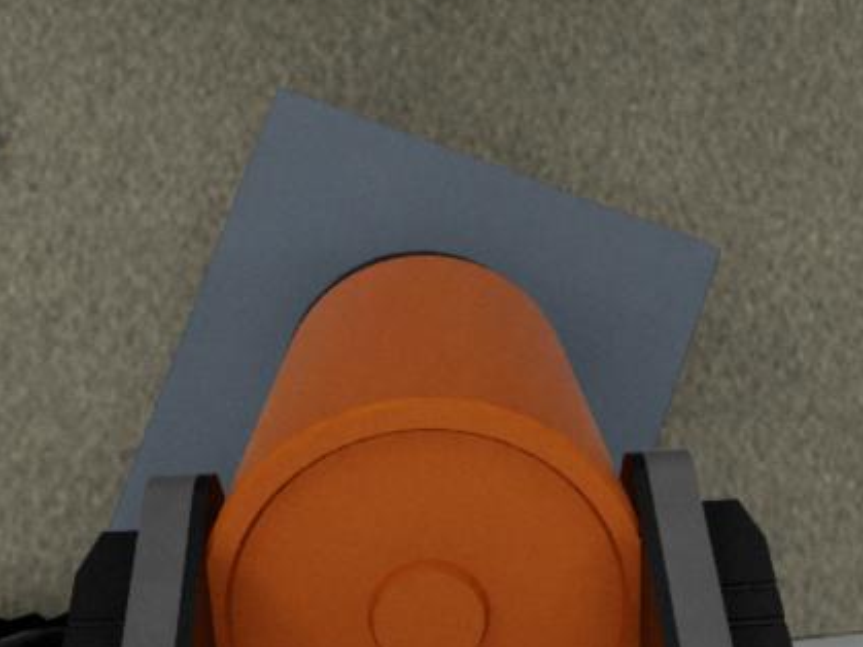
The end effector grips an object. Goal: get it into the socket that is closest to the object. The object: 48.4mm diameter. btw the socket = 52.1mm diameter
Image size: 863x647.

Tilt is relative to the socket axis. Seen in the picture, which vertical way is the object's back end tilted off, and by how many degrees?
Down, 23°
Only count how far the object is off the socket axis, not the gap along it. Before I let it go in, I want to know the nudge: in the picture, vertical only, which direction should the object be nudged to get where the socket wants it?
Up
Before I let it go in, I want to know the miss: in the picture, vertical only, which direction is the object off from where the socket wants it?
Down
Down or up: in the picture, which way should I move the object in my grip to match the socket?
up
